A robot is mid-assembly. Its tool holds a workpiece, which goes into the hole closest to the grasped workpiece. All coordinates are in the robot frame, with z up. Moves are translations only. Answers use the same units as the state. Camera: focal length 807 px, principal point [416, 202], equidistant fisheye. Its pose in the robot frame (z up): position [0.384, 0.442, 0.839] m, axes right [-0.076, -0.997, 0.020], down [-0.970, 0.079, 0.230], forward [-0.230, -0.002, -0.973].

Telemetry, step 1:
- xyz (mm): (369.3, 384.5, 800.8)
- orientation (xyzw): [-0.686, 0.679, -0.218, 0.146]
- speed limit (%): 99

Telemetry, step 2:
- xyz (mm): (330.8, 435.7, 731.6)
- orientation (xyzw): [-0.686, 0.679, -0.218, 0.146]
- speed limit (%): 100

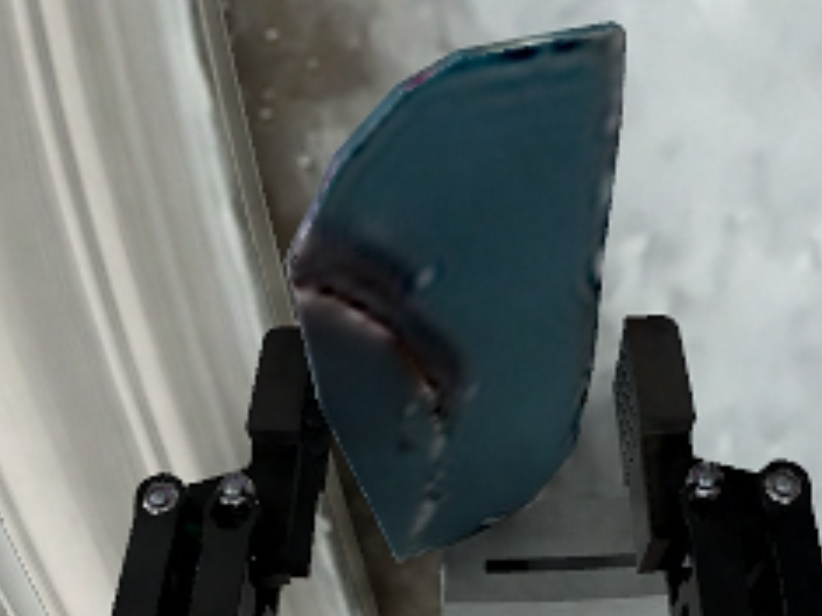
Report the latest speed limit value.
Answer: 100%

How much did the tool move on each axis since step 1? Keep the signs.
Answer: (-38.5, 51.2, -69.2)

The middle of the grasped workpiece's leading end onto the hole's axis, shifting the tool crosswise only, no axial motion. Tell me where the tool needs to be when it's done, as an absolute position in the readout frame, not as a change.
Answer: (326.1, 415.0, 740.0)
